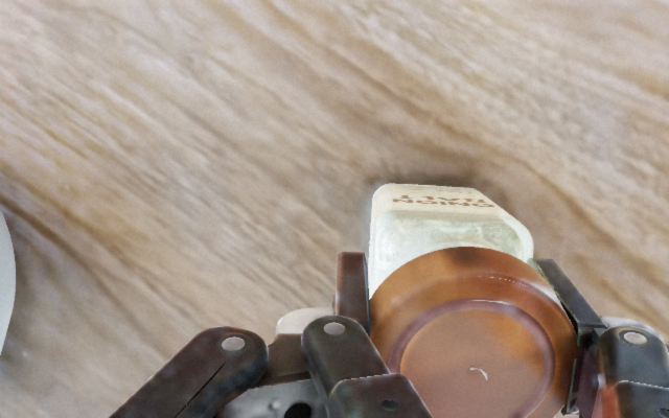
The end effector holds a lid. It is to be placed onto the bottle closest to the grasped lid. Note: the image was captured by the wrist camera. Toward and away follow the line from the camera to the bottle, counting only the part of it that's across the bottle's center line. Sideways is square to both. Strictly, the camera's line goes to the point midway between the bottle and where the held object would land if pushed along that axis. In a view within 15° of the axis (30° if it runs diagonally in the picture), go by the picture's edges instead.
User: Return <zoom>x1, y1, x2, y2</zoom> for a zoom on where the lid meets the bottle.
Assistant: <zoom>310, 88, 640, 418</zoom>
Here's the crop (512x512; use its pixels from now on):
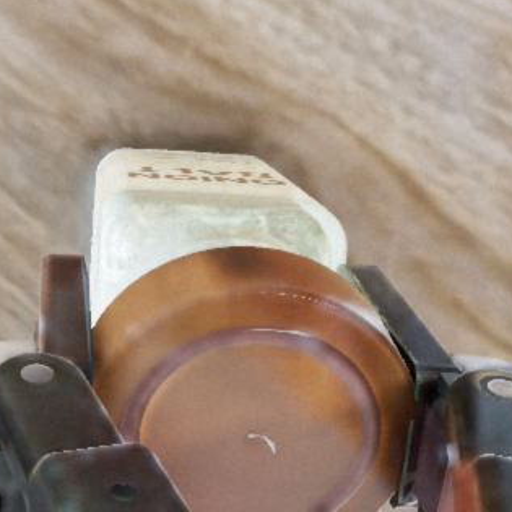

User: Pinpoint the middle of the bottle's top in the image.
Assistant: [228, 363]

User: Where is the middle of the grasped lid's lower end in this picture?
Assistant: [234, 386]

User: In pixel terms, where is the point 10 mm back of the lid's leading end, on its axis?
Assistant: [246, 428]

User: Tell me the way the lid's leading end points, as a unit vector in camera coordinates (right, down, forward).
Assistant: [0.01, -0.39, 0.92]

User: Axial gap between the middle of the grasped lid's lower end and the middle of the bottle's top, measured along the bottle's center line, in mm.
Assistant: 9 mm

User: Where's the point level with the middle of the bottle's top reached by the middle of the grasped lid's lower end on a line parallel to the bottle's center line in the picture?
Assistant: [227, 367]

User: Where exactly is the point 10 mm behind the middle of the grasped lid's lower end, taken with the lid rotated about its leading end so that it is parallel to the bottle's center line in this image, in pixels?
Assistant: [244, 411]

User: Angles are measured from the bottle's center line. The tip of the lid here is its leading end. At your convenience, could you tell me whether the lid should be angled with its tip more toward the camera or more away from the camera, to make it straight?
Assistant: Away

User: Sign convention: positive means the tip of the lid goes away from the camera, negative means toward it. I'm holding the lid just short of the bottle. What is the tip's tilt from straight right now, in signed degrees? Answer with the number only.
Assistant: -15

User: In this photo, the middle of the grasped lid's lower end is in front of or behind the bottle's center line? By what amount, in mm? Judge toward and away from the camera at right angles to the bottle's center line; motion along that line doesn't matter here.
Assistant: 1 mm behind
